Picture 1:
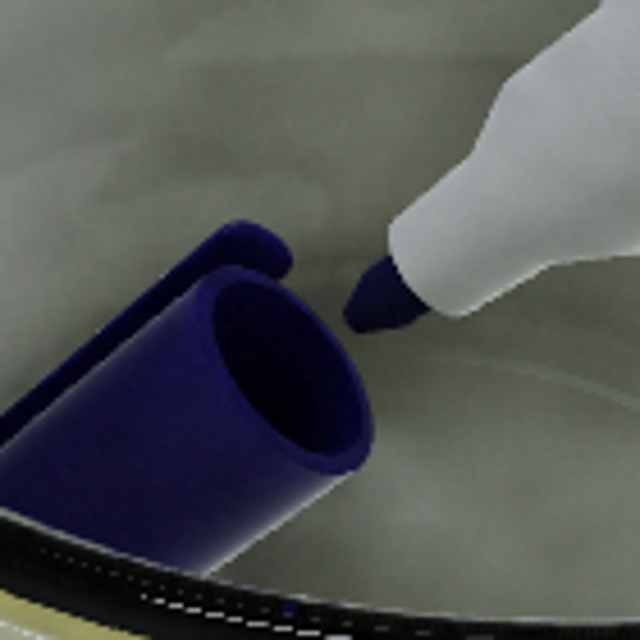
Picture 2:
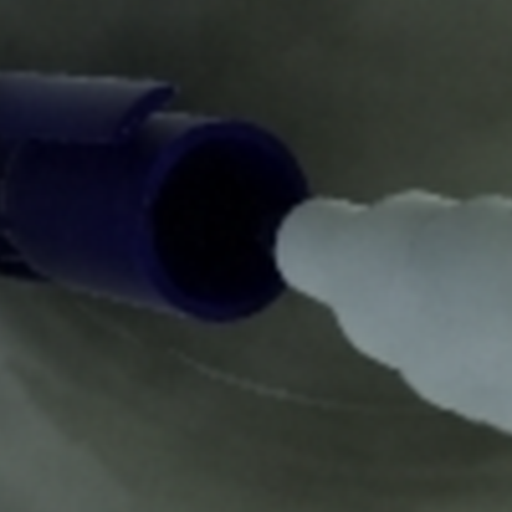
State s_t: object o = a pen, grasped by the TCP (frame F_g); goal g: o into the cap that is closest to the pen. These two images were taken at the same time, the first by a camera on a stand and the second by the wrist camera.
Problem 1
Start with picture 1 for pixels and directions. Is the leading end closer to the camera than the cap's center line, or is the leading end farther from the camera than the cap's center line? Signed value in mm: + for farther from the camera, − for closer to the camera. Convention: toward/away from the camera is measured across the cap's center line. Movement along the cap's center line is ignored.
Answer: 0.1
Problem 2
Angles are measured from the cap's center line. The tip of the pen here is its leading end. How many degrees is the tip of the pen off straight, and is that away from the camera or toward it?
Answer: 6°, away from the camera
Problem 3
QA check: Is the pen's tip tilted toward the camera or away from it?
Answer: The tip is tilted 6° away from the camera.
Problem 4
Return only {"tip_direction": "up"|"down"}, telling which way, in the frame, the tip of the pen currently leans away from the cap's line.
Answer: {"tip_direction": "up"}
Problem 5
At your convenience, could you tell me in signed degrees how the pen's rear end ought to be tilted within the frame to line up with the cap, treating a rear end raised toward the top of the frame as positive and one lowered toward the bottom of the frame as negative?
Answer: +2°
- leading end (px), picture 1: [349, 323]
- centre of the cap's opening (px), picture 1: [288, 366]
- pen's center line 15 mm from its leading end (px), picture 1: [521, 201]
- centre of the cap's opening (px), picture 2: [226, 221]
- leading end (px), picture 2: [264, 226]
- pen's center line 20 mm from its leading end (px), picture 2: [410, 279]
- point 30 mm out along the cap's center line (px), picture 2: [441, 256]
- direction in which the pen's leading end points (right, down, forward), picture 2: [-0.52, -0.17, 0.84]
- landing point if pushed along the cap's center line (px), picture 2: [229, 220]
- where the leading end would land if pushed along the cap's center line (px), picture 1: [291, 368]
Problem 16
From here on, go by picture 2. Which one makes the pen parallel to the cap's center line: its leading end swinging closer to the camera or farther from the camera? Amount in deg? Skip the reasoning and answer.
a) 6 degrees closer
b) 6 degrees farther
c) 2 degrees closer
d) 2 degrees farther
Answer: d
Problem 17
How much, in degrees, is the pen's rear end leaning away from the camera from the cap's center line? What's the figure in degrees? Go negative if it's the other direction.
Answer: 2
